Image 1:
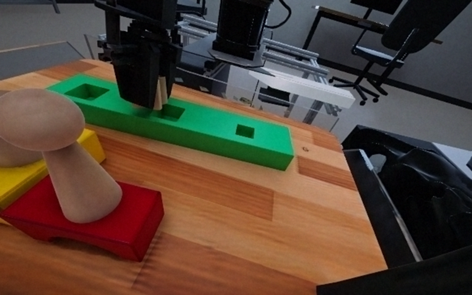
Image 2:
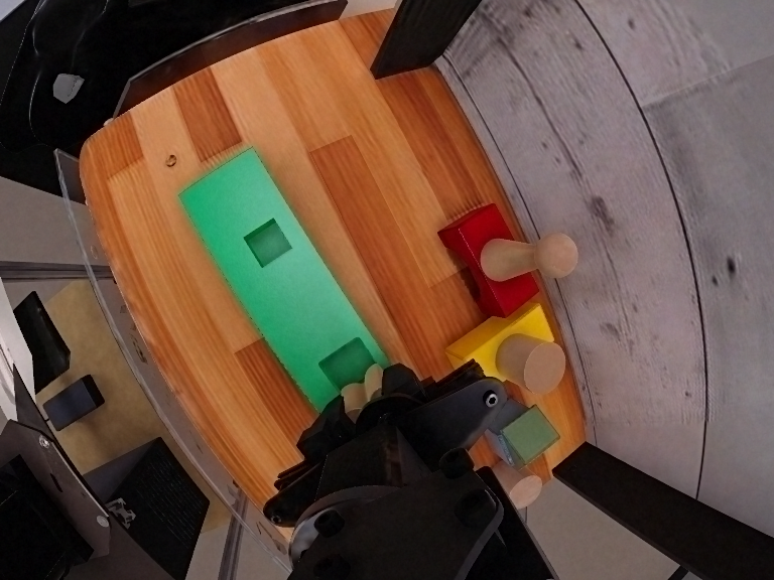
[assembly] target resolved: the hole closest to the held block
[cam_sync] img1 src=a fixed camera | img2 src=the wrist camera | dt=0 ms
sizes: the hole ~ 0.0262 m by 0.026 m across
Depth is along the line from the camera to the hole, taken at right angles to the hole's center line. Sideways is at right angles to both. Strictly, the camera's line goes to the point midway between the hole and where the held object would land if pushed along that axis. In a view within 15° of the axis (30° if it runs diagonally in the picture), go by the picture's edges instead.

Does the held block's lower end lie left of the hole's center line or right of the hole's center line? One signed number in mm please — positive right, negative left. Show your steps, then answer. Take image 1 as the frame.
Leading end at (151, 104), hole at (168, 111)
Gap along the axis ≈ 4.9 mm
Pushed straight in, it lands at (151, 109)
Its miss has a component of 16.4 px left
Scale that way ≈ 1.12 px/mm
Offset = 16.4 / 1.12 = 14.6 mm
Final answer: -14.6
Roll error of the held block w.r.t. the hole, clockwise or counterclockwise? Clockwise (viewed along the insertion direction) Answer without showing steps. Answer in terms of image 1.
counterclockwise
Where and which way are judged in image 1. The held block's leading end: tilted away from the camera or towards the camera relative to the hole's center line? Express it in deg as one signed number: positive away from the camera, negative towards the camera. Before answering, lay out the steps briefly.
Leading end at (151, 104)
10 mm back along its center line: (149, 94)
If it were straight, that would be at (149, 95)
The difference has a component of 1.1 px away from the camera
At about 0.54 px/mm, that's 1.1 / 0.54 = 2.0 mm
Its tail end leans asin(2.0 / 10) = 12° that way, so its leading end points towards the camera
Final answer: -12
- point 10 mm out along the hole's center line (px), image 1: (167, 102)
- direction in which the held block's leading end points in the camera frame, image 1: [-0.13, 0.84, 0.52]
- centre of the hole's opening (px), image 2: (351, 369)
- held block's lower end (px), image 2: (372, 391)
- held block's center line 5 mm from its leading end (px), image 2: (373, 396)
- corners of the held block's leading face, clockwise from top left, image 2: (339, 390), (375, 361), (405, 392), (370, 419)
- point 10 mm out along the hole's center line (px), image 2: (354, 374)
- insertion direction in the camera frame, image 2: [-0.23, -0.04, 0.97]
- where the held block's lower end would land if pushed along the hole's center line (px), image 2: (371, 388)
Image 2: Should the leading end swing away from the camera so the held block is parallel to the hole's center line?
yes
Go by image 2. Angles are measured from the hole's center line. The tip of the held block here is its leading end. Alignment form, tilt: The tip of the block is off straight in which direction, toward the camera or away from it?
The tip is off straight by 7° toward the camera.
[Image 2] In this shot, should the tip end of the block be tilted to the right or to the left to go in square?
It should be tilted to the left.
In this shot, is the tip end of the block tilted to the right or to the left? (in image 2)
It's tilted to the right.
